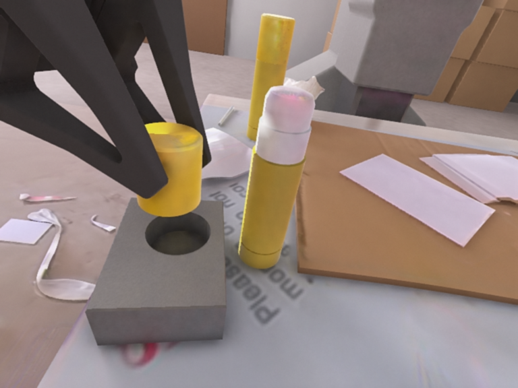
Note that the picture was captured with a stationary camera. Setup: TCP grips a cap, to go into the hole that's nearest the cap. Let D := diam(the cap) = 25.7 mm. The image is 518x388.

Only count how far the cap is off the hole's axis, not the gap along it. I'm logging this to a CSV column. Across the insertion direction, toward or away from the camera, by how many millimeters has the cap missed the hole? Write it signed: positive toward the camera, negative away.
5.4

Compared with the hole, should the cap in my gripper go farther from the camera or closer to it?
It should go farther from the camera.

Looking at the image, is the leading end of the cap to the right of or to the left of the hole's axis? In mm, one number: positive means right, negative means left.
-3.3

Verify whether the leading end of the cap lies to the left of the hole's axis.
Yes

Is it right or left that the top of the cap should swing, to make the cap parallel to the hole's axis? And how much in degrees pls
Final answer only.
0 degrees
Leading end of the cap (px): (170, 197)
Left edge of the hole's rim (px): (144, 233)
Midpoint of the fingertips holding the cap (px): (181, 178)
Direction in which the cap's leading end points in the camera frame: [-0.15, 0.82, 0.55]
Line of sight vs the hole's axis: 46 degrees
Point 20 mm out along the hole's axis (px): (178, 199)
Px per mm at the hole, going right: 2.1
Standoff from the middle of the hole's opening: 25.1 mm
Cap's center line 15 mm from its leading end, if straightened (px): (168, 167)
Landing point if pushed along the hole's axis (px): (172, 239)
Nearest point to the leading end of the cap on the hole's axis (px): (177, 190)
